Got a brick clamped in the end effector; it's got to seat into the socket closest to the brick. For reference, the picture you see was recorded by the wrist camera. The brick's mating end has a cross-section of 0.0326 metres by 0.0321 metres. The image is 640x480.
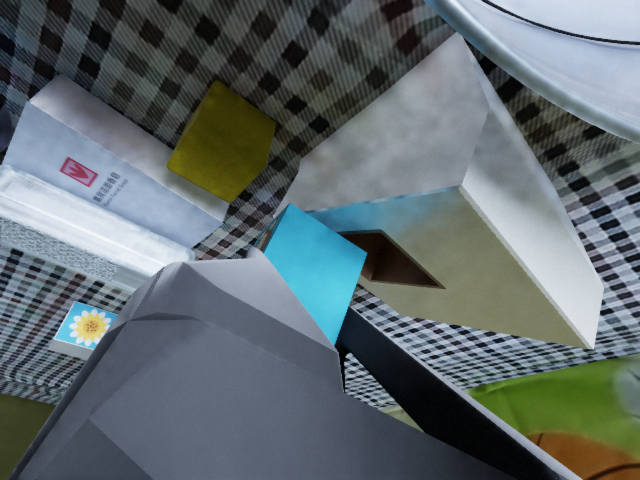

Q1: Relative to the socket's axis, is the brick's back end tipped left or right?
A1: right

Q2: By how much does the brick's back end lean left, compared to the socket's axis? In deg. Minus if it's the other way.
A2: -2

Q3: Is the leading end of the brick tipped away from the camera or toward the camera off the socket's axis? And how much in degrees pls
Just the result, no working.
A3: 9° away

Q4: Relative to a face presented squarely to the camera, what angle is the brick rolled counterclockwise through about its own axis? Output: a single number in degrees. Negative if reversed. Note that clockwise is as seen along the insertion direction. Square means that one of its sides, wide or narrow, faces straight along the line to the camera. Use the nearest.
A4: -14

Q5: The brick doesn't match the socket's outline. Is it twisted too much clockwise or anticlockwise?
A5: anticlockwise

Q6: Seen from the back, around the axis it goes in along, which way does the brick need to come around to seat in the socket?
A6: Clockwise

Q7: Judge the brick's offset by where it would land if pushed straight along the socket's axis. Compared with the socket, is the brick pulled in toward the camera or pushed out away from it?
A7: Pulled in

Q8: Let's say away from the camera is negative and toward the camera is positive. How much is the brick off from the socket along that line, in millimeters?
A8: +3 mm

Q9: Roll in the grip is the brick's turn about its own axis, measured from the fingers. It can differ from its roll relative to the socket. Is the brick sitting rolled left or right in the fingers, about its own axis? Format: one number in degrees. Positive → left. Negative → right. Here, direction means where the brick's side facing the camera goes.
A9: 6

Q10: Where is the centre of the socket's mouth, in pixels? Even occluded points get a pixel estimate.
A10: (374, 260)

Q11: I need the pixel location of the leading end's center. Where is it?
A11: (310, 242)

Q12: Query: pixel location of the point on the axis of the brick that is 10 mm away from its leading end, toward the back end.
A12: (299, 264)

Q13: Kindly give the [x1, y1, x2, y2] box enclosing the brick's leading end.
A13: [260, 201, 368, 273]

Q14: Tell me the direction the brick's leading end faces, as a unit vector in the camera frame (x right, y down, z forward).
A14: [0.37, -0.80, 0.48]

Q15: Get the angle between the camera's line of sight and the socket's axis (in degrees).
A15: 69

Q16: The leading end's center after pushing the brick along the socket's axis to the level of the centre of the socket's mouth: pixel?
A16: (316, 230)

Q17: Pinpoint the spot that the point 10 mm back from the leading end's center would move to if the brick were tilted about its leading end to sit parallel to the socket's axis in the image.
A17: (298, 265)

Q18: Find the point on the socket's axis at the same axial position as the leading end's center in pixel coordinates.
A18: (369, 272)
